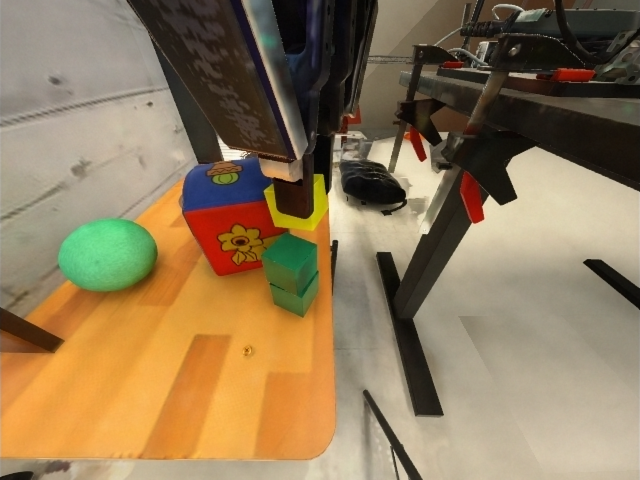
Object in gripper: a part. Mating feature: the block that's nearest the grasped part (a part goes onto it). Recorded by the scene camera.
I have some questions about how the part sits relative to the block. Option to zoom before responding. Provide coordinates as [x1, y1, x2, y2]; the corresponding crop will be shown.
[230, 150, 390, 310]
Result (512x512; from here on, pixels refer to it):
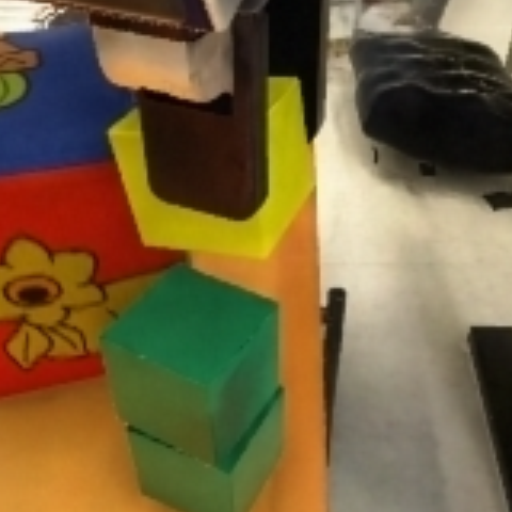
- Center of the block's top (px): (191, 317)
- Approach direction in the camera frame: [-0.02, 0.75, 0.67]
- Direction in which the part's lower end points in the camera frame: [0.12, 0.79, 0.61]
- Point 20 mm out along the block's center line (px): (183, 246)
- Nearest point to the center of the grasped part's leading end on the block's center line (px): (184, 257)

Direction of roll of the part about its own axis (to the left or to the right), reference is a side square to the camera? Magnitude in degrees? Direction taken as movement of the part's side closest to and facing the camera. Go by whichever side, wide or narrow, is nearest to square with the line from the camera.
Left, 31.0°

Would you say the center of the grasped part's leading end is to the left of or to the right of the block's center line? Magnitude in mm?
Right, 10.6 mm

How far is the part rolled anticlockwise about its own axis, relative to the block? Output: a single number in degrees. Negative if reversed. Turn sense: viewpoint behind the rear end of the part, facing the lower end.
+8.5

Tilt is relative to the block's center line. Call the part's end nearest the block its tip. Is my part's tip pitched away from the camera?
No.

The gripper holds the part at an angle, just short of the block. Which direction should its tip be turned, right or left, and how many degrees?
Left, 7.4 degrees

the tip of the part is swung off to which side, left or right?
right

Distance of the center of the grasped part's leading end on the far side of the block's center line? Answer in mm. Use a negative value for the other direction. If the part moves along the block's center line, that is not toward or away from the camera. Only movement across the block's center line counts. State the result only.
+13.1

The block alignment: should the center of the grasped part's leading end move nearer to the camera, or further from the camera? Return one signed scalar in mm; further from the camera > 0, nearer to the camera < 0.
-13.1
